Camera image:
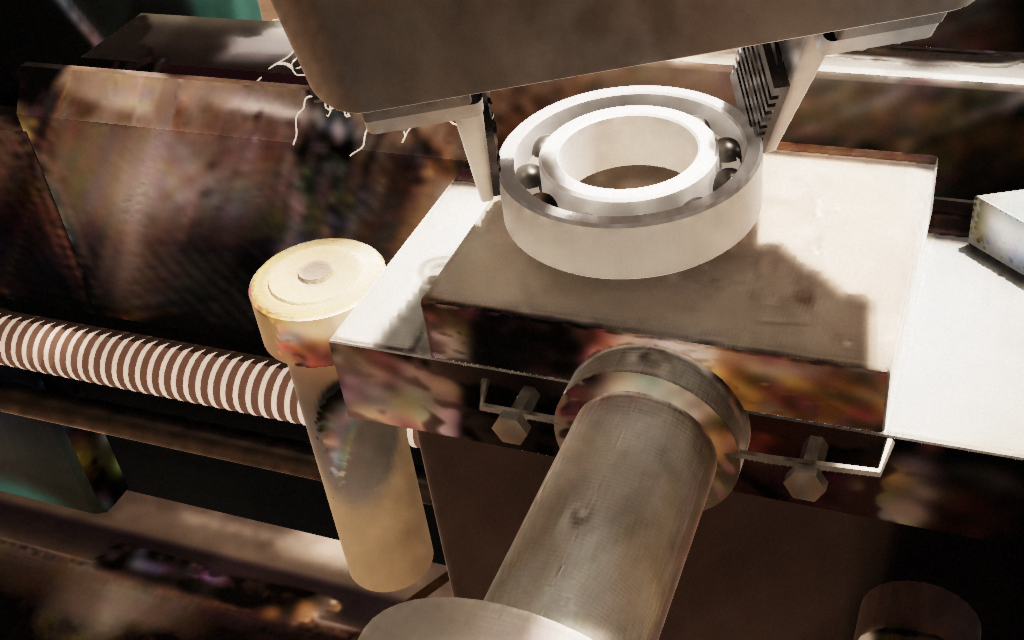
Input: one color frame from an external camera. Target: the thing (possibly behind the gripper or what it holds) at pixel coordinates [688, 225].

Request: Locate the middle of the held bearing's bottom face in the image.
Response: [631, 202]
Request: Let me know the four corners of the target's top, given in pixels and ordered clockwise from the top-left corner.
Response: [544, 120], [939, 155], [891, 373], [416, 301]
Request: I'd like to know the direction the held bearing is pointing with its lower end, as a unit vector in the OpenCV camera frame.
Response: [0.12, 0.77, 0.63]
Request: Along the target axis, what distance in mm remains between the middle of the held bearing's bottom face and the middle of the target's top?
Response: 4.7 mm
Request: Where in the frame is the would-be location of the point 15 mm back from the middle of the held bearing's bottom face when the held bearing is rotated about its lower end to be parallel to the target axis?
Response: [628, 154]
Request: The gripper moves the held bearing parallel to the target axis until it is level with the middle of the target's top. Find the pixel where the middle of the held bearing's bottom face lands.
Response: [632, 216]
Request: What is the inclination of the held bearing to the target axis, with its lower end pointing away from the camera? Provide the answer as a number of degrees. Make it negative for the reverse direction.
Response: +1
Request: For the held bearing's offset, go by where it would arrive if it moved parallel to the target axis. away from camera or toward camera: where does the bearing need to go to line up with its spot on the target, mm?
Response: toward camera, 5.7 mm
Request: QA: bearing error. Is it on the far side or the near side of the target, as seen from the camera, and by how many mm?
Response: Far side, 5.7 mm
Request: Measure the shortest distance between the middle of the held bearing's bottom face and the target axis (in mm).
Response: 16.2 mm
